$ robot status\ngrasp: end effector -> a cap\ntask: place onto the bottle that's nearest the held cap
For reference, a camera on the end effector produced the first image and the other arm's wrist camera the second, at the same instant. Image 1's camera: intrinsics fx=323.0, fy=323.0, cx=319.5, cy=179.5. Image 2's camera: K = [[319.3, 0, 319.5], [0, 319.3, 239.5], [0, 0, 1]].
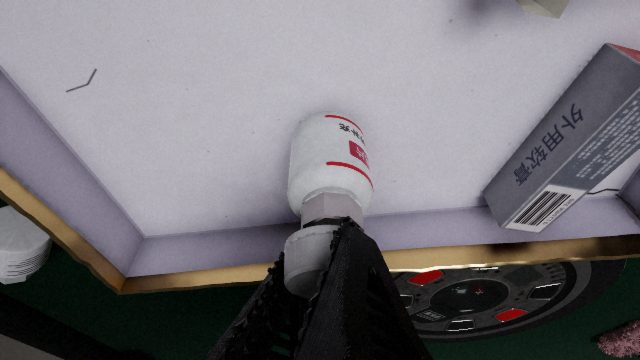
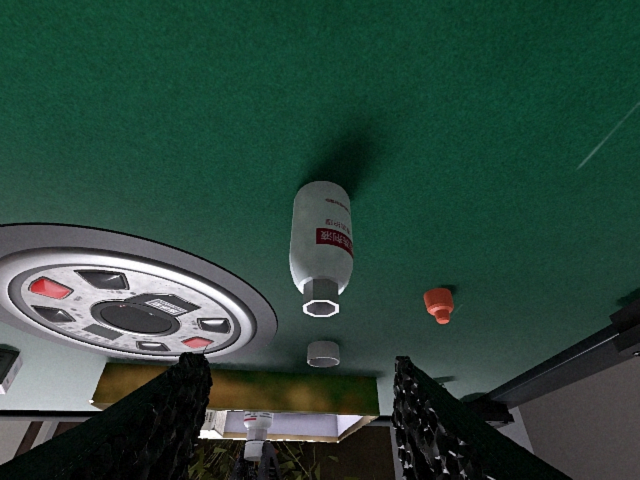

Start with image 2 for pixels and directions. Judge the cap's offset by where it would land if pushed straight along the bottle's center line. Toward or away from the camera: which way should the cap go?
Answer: Away from the camera
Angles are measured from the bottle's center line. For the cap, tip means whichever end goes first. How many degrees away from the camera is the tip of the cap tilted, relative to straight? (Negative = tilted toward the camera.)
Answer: 6°
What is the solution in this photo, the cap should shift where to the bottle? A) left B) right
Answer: A
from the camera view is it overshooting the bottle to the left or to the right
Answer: to the right
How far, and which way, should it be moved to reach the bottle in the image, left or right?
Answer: 2.8 mm left
